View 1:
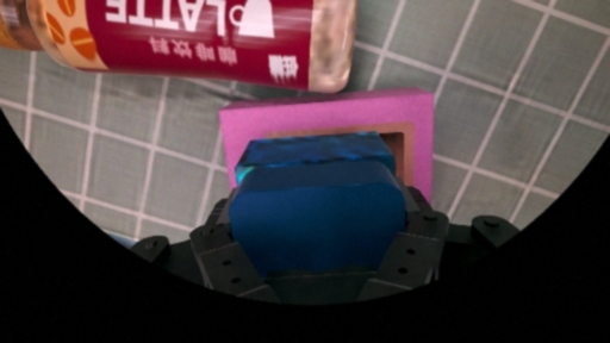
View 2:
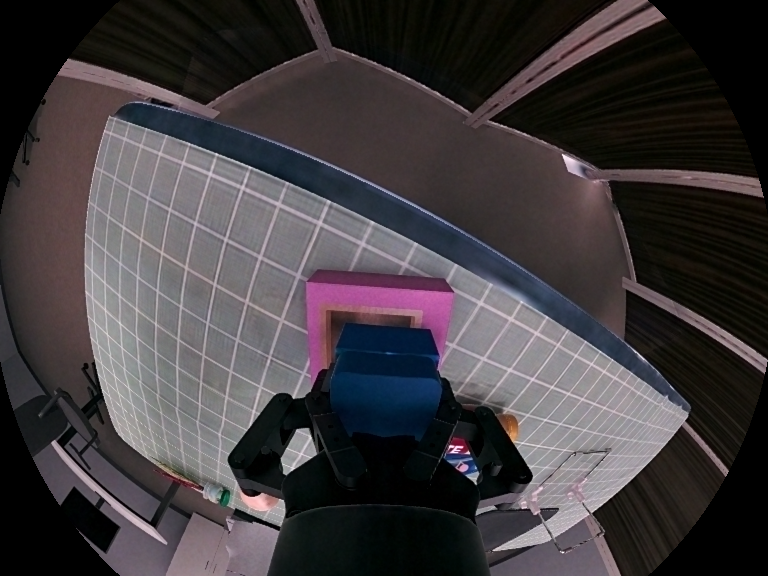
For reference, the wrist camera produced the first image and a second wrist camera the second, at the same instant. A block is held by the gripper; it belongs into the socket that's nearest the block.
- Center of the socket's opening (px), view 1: (341, 196)
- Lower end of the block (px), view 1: (316, 194)
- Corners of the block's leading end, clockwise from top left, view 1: (248, 140), (377, 130), (378, 243), (263, 250)
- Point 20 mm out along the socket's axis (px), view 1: (344, 212)
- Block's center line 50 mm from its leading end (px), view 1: (319, 247)
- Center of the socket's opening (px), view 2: (368, 351)
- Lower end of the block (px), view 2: (384, 362)
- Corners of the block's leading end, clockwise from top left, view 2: (344, 322), (431, 328), (419, 396), (343, 391)
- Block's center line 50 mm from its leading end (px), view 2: (383, 405)
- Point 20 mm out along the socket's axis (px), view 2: (366, 366)
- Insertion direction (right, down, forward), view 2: [0.00, -0.32, 0.95]
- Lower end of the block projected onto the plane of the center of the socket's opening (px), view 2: (384, 358)
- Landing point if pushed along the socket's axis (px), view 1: (316, 189)
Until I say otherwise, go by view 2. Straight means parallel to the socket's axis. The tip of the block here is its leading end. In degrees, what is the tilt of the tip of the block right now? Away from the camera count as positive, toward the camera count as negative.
+2.8°
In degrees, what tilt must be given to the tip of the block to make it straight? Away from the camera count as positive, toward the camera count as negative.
-2.8°
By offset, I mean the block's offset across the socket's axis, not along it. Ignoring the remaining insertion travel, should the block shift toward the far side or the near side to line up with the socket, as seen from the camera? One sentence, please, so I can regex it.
It should shift toward the near side.
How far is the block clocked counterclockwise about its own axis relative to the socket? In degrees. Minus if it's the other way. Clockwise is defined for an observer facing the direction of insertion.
-0.4
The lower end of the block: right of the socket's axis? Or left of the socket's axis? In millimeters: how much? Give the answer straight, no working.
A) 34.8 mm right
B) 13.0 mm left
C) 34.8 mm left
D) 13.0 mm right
D
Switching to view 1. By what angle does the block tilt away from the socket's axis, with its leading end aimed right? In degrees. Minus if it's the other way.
-0.8
